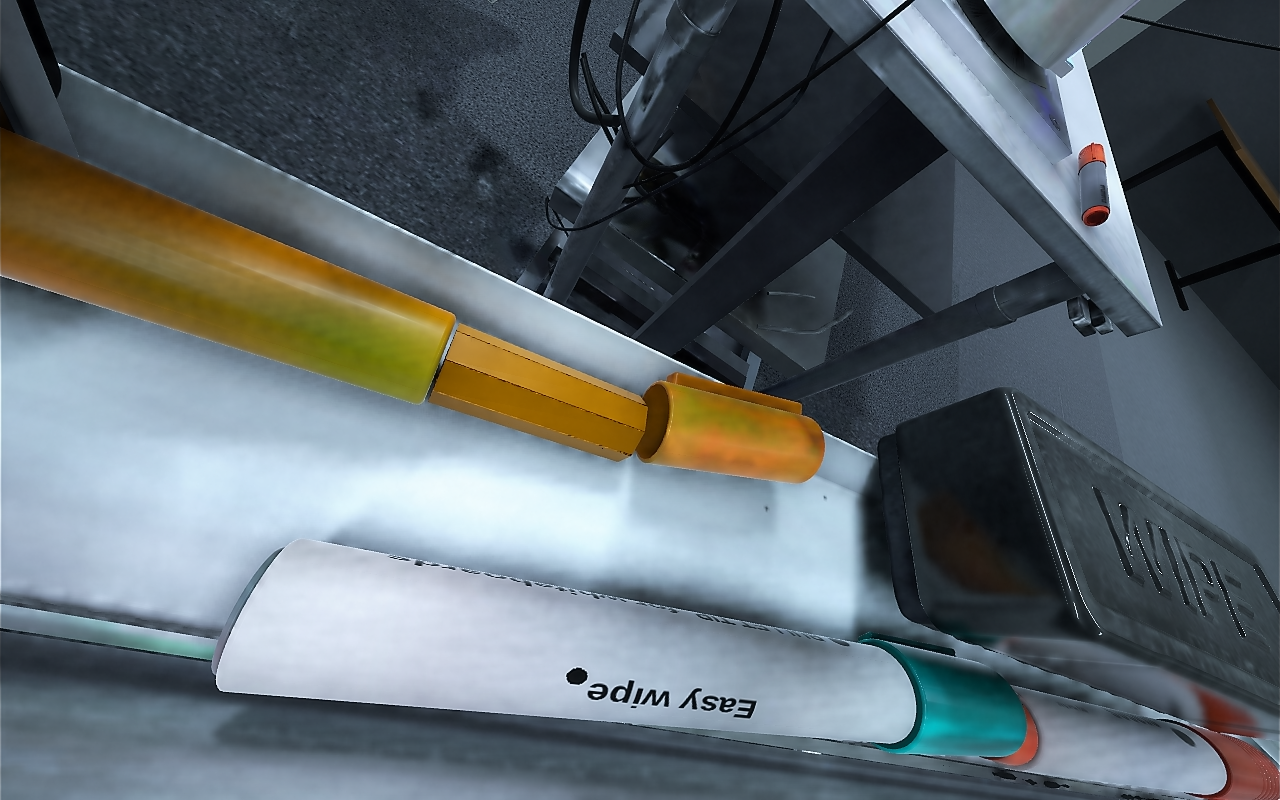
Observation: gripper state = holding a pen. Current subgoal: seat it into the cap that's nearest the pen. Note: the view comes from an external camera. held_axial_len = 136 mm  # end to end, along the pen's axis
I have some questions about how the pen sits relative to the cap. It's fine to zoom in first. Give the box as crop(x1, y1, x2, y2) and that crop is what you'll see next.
crop(370, 260, 690, 580)
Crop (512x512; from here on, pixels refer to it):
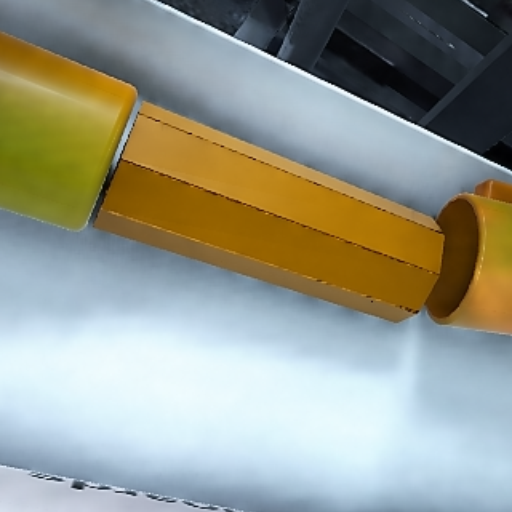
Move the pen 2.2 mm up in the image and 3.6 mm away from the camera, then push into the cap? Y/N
No. That move goes the wrong way. Swing the pen's rear end 8° down in the image and 4° away from the camera, pivoting on its leading end. Move the pen 2.2 mm up in the image and 3.6 mm toward the camera. Then push it straight in.
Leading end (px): (414, 269)
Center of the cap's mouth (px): (448, 258)
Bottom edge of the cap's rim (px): (436, 318)
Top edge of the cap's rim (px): (460, 198)
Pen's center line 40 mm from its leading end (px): (70, 146)
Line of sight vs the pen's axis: 64°
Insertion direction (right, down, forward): [0.90, 0.20, 0.39]
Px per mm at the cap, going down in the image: 8.3
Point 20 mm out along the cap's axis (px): (286, 224)
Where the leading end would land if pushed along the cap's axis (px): (433, 273)
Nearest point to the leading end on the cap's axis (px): (428, 254)
